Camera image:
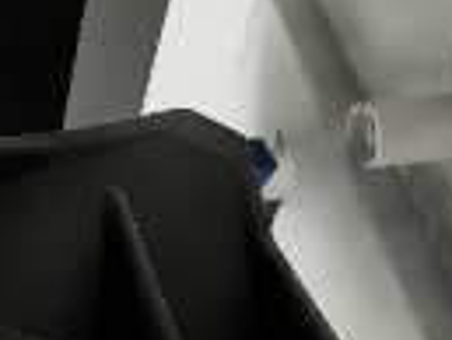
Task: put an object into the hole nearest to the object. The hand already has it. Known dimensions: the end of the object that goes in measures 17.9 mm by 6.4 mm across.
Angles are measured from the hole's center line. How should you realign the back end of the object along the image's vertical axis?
Tilt it down

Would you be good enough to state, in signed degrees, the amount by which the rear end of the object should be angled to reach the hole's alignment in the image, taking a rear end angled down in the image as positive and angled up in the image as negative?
+3°

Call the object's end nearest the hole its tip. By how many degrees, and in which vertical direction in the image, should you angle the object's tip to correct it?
3° up

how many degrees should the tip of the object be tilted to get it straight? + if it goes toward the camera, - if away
+23°
